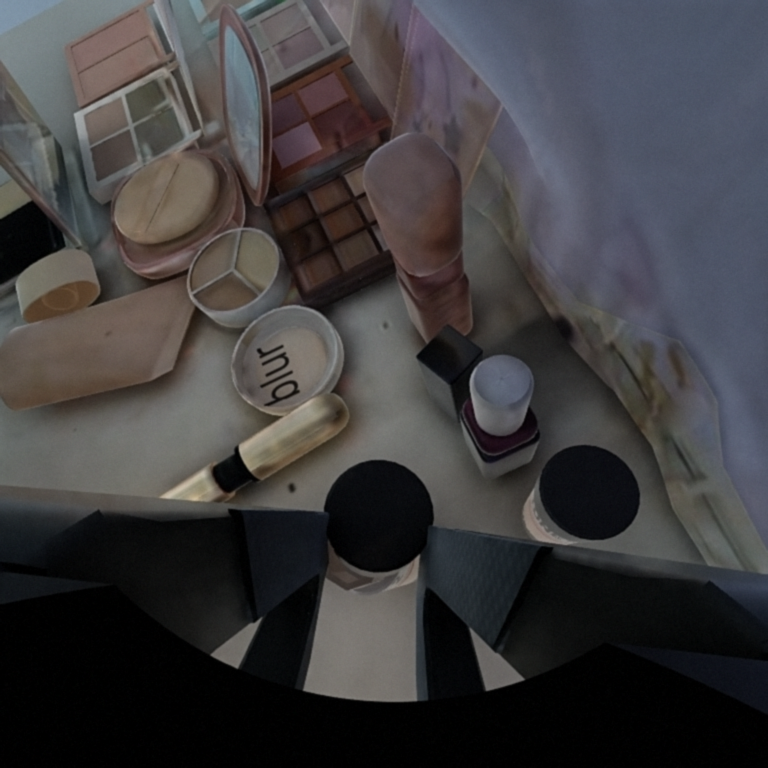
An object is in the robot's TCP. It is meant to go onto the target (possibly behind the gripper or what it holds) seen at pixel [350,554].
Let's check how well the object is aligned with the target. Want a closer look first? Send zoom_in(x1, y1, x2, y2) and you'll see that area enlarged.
zoom_in(240, 390, 480, 630)
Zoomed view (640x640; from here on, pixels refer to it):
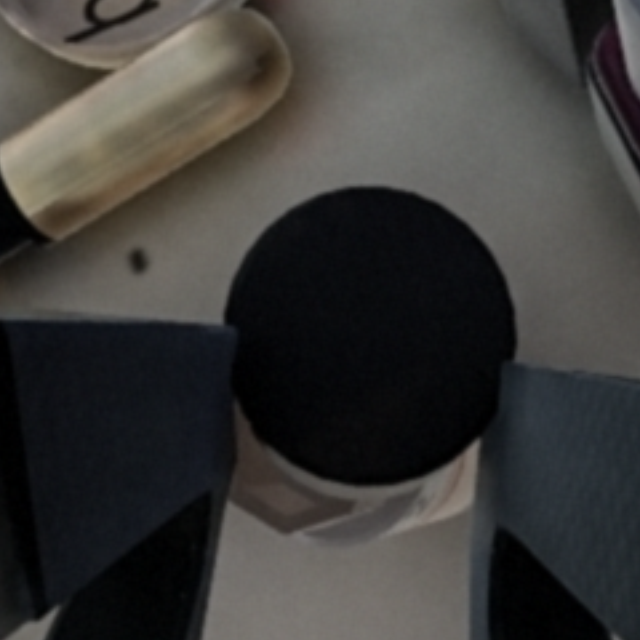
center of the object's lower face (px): (363, 364)
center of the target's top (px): (294, 438)
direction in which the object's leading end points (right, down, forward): [-0.04, 0.43, 0.90]
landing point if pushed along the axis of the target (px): (389, 371)
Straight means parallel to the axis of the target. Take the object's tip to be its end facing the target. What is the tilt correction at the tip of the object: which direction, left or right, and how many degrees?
Right, 15°
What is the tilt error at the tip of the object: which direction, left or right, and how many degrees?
Left, 15°
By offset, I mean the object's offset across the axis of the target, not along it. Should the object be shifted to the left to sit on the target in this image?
Yes
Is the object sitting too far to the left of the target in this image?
No
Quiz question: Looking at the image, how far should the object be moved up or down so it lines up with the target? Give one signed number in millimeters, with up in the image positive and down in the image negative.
-5.3 mm
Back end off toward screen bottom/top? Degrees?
Toward screen top, 5°
